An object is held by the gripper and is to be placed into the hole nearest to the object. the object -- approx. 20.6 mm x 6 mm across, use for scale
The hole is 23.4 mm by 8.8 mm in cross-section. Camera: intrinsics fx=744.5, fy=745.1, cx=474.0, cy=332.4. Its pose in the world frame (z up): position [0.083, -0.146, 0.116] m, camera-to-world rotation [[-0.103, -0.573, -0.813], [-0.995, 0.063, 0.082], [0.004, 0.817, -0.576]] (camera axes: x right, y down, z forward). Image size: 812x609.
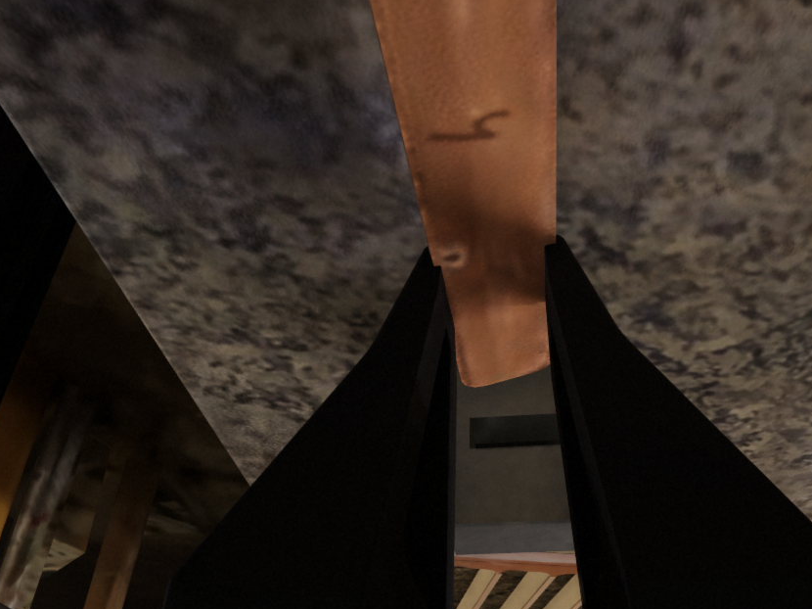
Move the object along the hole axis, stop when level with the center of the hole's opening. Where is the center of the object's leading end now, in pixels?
(514, 432)
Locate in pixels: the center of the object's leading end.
(506, 367)
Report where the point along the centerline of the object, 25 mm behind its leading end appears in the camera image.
(498, 305)
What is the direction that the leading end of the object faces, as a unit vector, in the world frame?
[-1.00, 0.01, -0.08]
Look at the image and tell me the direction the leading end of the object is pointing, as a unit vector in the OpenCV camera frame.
[0.09, 0.50, 0.86]
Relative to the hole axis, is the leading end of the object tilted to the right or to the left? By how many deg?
0 degrees
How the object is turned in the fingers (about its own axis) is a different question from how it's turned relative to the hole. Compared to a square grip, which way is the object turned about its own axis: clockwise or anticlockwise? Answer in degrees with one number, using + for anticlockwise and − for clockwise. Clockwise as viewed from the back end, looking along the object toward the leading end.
+13
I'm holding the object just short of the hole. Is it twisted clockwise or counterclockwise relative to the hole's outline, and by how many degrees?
Counterclockwise, 14 degrees.
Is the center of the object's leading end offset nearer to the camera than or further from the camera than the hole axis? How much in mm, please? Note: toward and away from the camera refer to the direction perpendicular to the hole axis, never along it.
0.4 mm nearer
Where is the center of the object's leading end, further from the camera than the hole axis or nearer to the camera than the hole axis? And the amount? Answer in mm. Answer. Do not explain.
0.4 mm nearer
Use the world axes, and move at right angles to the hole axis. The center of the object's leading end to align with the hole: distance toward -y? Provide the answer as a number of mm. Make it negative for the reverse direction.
+0.3
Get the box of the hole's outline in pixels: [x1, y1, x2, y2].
[469, 413, 563, 448]
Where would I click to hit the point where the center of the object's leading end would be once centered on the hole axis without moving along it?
(507, 365)
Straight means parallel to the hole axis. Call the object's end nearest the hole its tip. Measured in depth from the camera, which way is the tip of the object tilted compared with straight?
Away from the camera
